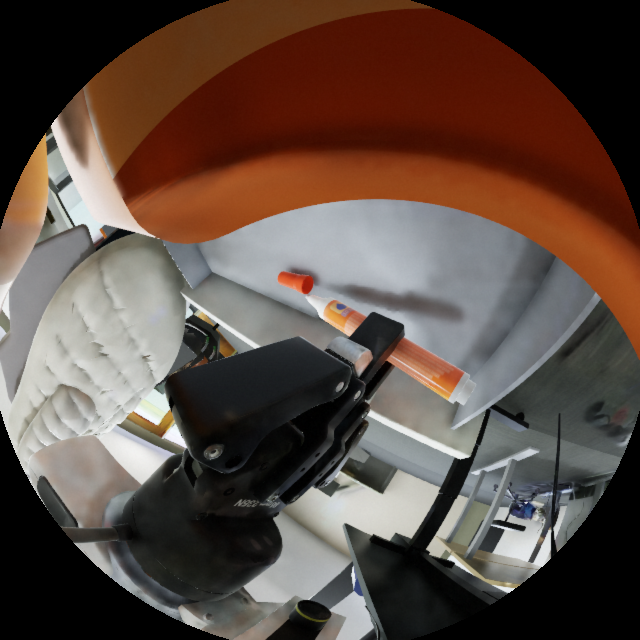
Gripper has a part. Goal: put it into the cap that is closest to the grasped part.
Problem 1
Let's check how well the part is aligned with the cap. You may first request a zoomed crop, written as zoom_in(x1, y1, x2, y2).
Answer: zoom_in(250, 220, 350, 320)
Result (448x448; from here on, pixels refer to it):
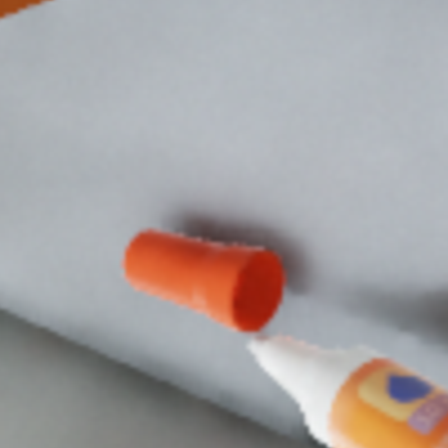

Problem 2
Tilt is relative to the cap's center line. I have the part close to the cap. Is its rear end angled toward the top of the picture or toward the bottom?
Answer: Bottom

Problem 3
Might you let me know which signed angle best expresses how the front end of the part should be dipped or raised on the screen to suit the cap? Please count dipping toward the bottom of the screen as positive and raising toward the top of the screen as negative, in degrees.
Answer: +8°

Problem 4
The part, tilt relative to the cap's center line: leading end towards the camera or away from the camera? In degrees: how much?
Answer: 12° away

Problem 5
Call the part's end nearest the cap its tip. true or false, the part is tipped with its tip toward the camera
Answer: false

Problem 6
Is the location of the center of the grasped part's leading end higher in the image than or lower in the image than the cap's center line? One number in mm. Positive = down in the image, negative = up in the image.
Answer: 8.1

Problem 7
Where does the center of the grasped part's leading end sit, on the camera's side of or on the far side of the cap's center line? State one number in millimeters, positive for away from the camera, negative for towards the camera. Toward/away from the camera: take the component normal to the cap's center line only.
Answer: 2.1

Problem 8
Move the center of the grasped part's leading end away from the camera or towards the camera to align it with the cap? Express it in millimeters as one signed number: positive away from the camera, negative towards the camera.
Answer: -2.1

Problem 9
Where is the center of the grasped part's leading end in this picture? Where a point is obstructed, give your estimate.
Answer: x=254, y=341

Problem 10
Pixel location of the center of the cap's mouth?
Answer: x=258, y=291

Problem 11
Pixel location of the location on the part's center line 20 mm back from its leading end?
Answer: x=331, y=386

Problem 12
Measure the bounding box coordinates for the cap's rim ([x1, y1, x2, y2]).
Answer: [232, 254, 281, 328]

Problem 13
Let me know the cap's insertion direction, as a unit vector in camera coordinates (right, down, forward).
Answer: [-0.80, -0.31, 0.51]

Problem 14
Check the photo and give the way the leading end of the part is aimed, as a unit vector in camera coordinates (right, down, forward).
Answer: [-0.63, -0.42, 0.65]

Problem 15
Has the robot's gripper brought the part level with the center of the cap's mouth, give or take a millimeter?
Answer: yes

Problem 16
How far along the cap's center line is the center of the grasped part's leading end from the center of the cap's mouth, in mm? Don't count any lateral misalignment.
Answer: 0.9 mm

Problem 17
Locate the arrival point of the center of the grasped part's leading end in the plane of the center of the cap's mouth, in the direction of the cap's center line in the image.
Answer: x=250, y=340

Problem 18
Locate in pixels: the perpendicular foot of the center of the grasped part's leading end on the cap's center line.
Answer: x=262, y=293

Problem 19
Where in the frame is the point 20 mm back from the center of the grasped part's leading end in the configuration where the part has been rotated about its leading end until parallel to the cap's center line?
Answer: x=352, y=374
